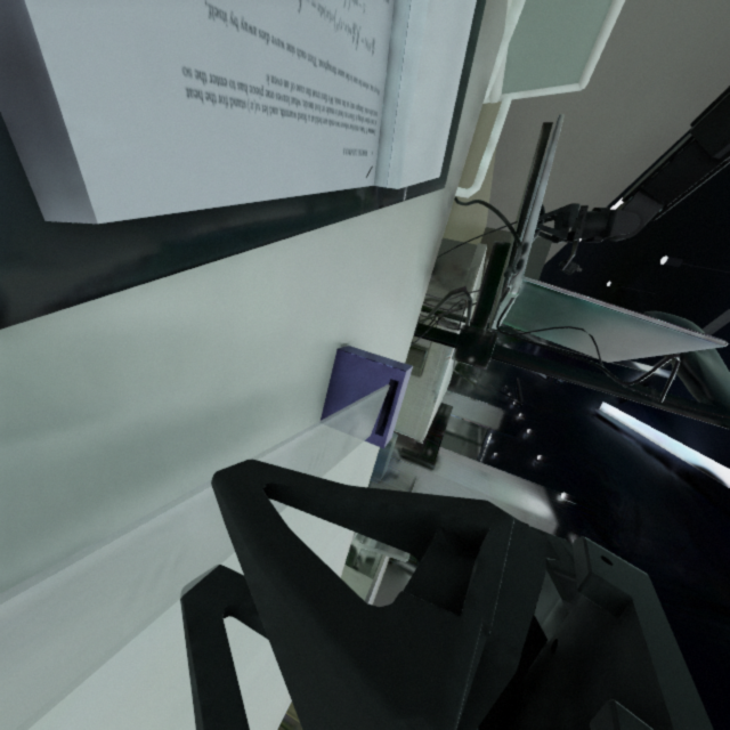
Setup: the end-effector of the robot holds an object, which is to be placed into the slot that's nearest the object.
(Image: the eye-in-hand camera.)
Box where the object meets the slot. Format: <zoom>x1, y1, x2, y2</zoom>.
<zoom>270, 330, 430, 490</zoom>
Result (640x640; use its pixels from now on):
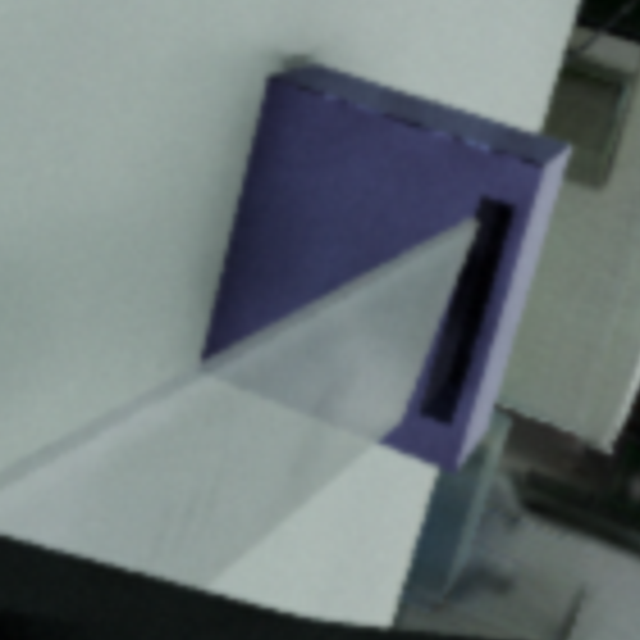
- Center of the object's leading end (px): (434, 322)
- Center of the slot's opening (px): (466, 312)
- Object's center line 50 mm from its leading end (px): (320, 403)
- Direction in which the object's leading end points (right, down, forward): [0.38, -0.12, 0.92]
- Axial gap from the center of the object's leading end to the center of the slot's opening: 17 mm
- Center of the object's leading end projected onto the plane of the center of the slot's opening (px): (458, 299)

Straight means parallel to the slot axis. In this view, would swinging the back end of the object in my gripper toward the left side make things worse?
Yes

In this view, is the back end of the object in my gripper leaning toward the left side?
Yes

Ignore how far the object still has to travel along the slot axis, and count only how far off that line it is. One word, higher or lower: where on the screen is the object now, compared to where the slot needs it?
higher

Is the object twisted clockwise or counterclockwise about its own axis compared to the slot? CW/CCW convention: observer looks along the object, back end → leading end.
Clockwise

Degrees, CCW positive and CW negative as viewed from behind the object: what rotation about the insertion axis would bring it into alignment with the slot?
6°

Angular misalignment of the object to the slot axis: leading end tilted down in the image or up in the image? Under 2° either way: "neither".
neither

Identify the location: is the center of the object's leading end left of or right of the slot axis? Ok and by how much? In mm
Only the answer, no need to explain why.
Left, 2 mm
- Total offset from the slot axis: 3 mm
